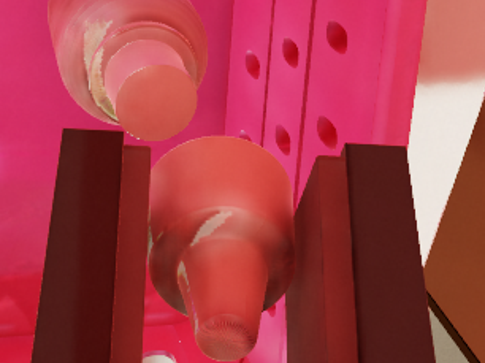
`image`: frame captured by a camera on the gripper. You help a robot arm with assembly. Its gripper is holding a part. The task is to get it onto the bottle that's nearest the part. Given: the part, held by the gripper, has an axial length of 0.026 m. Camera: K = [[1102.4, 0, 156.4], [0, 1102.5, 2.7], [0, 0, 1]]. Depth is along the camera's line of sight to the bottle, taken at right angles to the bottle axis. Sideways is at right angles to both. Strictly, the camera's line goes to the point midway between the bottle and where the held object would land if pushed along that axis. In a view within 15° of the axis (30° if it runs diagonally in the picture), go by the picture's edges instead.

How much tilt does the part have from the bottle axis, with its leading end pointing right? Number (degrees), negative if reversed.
13.5
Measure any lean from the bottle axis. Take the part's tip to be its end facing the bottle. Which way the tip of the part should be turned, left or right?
It should be turned to the left.
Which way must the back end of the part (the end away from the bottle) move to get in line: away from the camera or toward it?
Toward it
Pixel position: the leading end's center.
(217, 195)
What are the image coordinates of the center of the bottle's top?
(156, 103)
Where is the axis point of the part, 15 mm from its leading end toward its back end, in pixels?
(222, 274)
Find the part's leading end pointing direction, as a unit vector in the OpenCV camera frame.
[0.01, -0.45, 0.89]
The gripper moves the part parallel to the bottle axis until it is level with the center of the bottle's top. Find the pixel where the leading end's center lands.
(169, 98)
